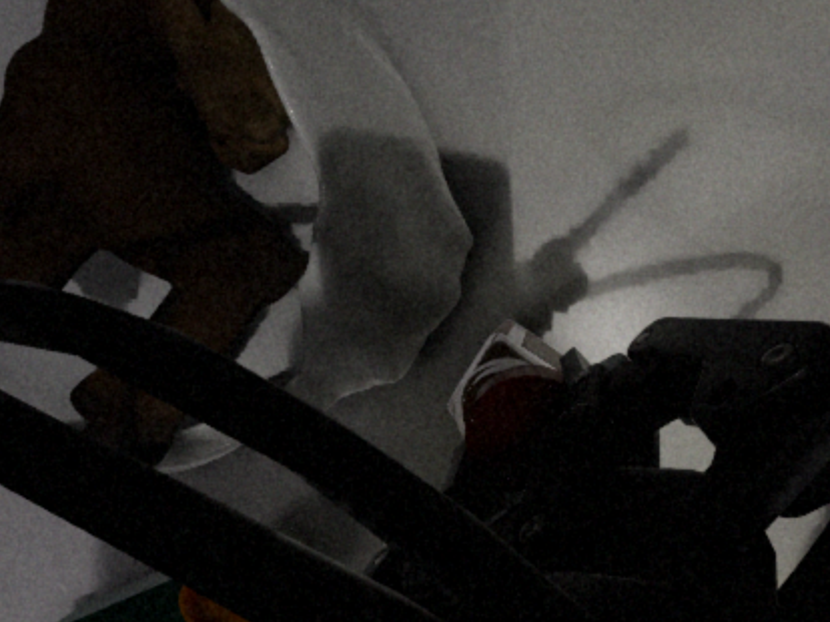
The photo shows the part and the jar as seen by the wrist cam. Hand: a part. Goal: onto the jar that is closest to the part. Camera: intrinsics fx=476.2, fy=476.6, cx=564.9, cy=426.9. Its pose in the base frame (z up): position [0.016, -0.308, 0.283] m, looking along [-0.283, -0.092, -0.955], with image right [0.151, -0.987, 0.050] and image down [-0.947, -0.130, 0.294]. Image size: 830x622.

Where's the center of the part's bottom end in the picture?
(530, 423)
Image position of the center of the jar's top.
(505, 413)
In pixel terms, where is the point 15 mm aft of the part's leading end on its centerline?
(529, 440)
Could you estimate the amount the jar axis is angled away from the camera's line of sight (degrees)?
16 deg
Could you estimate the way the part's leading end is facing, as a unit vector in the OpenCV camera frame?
[-0.05, -0.38, 0.92]
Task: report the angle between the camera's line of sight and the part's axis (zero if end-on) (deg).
22 deg
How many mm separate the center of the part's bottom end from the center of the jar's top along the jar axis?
Unclear at this size: probably 1 to 20 mm. A closer look would help.
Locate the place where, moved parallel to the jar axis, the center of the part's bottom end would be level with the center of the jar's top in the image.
(530, 415)
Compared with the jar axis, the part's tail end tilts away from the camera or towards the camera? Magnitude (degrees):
Away, 5 deg
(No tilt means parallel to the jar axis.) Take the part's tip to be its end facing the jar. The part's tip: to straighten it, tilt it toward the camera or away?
Away, by 5°.
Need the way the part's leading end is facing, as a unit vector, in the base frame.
[0.09, 0.02, -1.00]
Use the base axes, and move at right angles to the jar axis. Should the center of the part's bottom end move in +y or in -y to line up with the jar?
+y
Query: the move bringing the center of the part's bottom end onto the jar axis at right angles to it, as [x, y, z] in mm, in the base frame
[-0.7, 9.9, 0.0]
